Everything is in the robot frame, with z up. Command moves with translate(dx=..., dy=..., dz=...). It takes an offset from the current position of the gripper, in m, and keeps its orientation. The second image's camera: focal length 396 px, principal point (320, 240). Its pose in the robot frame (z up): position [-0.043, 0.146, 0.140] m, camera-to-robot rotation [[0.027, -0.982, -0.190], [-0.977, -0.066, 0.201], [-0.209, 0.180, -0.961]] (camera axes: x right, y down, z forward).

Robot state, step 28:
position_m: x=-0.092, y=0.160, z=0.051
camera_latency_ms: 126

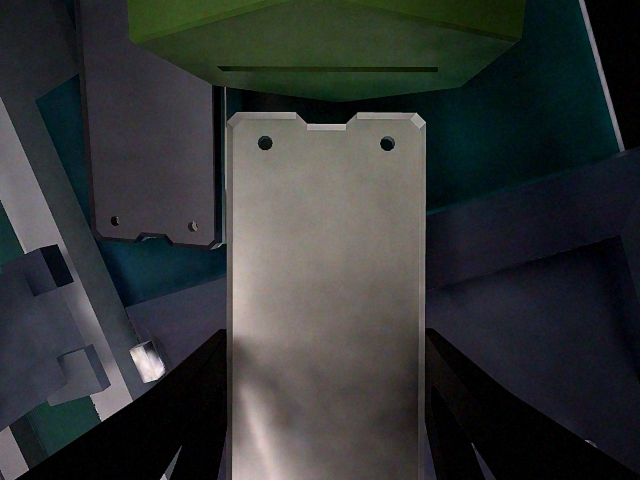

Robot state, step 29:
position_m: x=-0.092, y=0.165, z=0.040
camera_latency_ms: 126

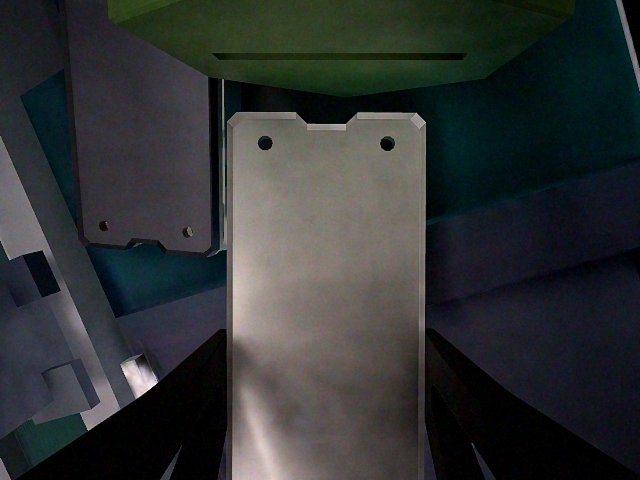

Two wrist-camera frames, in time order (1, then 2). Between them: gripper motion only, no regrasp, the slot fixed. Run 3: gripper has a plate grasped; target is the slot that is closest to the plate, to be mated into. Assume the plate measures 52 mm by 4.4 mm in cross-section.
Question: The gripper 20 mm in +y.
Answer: translate(dx=0.000, dy=0.020, dz=0.000)

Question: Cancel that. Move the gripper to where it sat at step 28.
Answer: translate(dx=0.000, dy=-0.005, dz=0.011)
